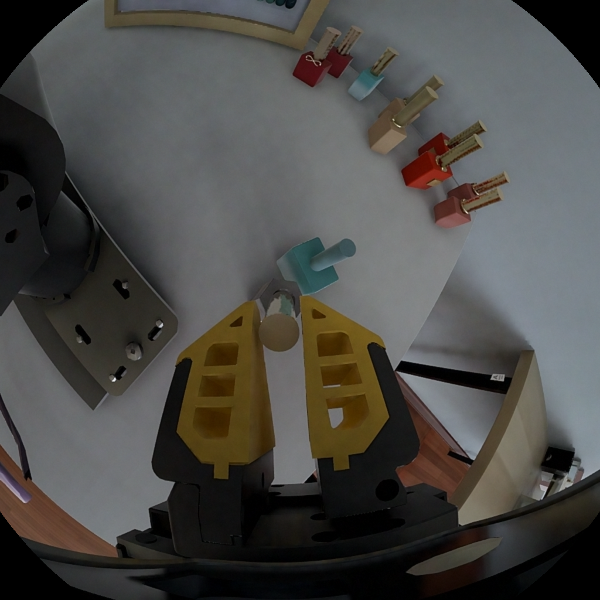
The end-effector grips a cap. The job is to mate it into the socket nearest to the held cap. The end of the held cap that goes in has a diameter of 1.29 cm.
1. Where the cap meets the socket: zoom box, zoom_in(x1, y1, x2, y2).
zoom_in(230, 250, 350, 370)
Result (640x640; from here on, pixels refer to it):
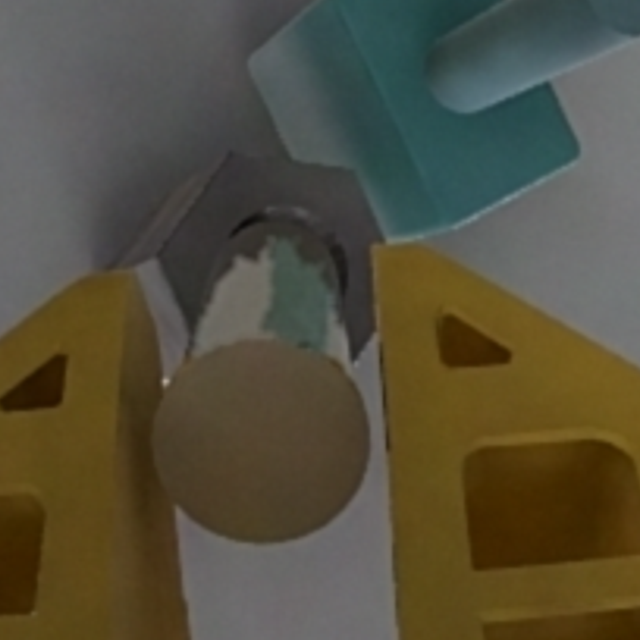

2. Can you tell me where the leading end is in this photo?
(274, 283)

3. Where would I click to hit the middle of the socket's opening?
(284, 272)

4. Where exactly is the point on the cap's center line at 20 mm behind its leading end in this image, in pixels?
(269, 340)

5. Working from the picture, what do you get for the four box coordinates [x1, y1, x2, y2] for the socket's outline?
[219, 206, 348, 339]

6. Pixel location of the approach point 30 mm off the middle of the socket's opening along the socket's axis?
(386, 245)

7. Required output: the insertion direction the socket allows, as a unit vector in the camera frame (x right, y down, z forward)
[-0.34, 0.08, 0.94]

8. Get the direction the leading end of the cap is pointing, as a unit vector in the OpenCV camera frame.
[-0.05, -0.23, 0.97]

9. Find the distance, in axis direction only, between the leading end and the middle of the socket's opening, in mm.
6 mm

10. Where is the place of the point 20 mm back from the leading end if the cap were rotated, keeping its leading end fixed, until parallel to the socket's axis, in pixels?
(338, 267)

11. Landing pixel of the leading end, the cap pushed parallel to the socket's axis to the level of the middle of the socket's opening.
(258, 287)

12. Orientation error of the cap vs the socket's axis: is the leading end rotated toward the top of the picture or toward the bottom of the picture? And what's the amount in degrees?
up, 13°

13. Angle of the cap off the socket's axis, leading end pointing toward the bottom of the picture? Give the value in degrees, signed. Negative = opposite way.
-13

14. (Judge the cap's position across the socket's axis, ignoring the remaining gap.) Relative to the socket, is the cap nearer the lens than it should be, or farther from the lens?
Nearer

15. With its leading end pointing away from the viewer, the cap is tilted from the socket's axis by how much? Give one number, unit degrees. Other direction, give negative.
21

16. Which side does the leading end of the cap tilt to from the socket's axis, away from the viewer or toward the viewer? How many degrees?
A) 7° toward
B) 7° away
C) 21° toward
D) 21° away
D

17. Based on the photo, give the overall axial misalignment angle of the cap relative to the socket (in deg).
24°
